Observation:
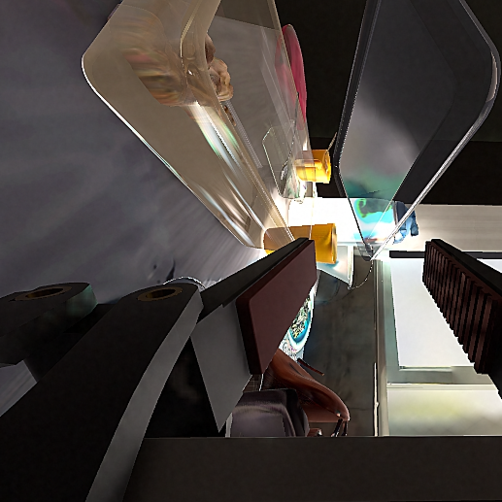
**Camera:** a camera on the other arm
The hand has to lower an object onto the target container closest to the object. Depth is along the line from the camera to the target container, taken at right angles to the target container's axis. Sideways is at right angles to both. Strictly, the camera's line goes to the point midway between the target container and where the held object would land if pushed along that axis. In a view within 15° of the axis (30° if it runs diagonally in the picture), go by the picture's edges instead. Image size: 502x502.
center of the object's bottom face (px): [372, 145]
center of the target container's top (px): [288, 146]
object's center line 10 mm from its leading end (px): [380, 145]
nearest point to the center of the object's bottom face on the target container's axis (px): [372, 148]
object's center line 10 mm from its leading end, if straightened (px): [382, 145]
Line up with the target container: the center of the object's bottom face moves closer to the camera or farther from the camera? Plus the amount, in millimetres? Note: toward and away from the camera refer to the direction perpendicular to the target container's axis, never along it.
Hard to tell from this view: probably between 8.0 mm farther and 25.0 mm farther. I'd look again from closer, or from another side.
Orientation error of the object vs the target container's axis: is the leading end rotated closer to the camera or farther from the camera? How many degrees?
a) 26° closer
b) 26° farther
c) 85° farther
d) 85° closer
a
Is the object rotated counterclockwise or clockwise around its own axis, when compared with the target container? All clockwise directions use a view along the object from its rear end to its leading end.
counterclockwise
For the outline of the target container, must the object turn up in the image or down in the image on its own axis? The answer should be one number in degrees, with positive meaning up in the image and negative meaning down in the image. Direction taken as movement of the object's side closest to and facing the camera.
3
